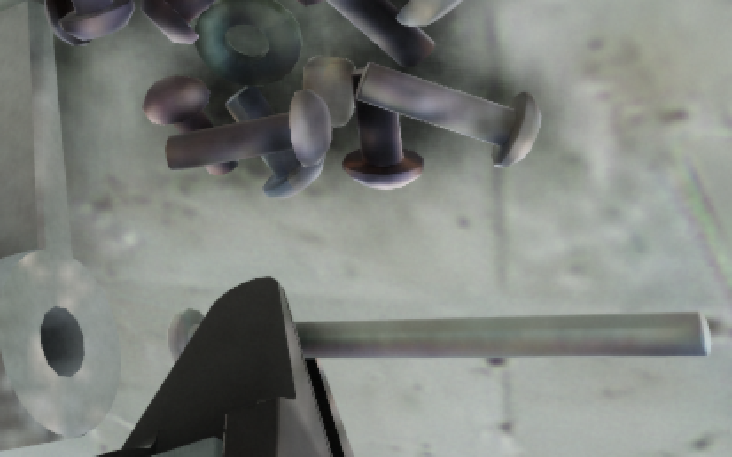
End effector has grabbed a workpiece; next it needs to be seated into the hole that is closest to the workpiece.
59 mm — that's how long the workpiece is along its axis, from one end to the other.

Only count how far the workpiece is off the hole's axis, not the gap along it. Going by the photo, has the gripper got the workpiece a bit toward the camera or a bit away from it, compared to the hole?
A bit away from the camera, 3 mm.
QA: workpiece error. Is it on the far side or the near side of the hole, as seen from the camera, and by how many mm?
Far side, 3 mm
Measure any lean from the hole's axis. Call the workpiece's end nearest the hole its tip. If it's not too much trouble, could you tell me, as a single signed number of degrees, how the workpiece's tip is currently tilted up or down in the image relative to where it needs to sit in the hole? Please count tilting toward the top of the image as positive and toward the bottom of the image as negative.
+7.8°
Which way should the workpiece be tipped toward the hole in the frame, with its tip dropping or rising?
dropping
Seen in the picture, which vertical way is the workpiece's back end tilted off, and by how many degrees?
Down, 7.8°
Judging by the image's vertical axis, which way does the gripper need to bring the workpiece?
Up
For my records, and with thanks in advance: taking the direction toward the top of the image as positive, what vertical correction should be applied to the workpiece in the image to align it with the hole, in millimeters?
+3 mm
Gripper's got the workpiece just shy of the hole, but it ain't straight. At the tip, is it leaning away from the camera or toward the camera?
Away
